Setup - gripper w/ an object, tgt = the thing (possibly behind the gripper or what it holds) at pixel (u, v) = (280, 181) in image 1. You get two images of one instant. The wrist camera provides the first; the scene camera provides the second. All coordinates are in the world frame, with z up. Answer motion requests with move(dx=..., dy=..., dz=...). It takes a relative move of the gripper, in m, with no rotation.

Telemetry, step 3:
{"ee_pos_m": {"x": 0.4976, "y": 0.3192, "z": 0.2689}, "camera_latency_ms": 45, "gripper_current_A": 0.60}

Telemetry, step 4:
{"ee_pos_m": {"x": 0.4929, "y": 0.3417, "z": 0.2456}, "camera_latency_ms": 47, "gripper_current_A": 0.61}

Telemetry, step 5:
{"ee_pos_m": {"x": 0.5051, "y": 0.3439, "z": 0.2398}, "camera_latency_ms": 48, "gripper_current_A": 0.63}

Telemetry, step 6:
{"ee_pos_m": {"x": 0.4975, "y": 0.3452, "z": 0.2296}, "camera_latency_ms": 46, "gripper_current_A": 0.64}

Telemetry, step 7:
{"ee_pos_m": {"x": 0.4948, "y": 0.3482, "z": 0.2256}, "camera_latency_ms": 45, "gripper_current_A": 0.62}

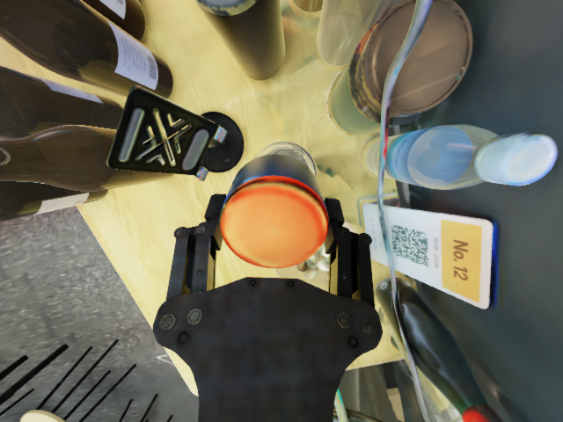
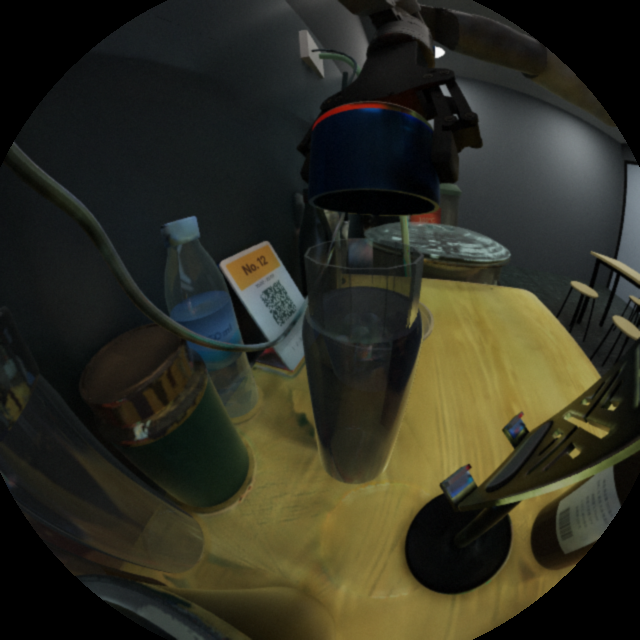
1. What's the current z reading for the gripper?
0.2256
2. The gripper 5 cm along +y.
move(dx=0.0000, dy=0.0500, dz=0.0000)
